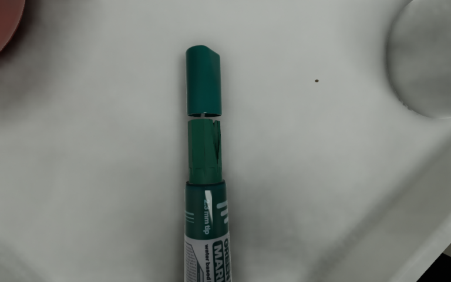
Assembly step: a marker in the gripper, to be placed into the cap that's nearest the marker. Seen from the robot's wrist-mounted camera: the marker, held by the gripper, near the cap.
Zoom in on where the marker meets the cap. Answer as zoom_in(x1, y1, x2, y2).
zoom_in(110, 70, 260, 220)
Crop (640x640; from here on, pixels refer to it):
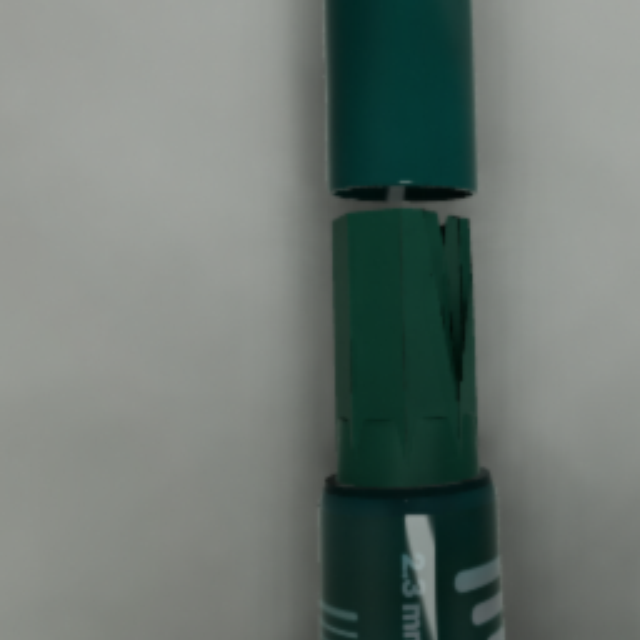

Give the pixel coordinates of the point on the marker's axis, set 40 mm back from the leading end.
(411, 579)

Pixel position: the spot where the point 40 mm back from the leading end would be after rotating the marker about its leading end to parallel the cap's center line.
(408, 570)

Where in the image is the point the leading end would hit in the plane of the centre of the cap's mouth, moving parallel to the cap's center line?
(401, 189)

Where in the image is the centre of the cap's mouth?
(402, 194)

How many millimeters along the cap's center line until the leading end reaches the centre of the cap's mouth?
3.4 mm

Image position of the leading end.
(401, 220)

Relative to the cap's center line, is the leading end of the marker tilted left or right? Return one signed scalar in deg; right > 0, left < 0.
0

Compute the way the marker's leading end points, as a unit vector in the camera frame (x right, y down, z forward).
[-0.03, -1.00, 0.06]

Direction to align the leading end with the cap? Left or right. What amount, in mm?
Right, 0.2 mm

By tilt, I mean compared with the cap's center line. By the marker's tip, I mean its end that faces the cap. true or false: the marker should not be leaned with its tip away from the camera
true

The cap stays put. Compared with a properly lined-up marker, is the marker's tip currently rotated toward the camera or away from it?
The tip is rotated 5° away from the camera.

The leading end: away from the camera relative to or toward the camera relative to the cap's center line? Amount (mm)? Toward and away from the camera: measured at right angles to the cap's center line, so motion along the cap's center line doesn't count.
Unclear from this view: probably between 10.0 mm toward and 2.0 mm away. A closer look or another angle would help.

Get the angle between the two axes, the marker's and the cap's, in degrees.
5°

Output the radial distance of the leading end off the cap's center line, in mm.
4.8 mm
